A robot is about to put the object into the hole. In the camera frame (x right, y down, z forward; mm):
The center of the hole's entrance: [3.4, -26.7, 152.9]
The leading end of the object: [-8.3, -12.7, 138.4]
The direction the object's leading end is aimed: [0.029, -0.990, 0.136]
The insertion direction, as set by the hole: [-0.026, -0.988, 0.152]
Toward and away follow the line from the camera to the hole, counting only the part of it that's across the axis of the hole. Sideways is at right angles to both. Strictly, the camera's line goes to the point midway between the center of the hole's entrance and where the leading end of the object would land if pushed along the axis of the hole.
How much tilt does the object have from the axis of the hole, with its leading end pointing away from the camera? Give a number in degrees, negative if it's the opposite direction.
-1

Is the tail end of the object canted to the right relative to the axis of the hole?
no

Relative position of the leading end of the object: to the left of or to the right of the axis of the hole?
left

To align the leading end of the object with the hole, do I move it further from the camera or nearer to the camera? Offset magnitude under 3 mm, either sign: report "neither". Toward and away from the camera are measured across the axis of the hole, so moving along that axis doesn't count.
further
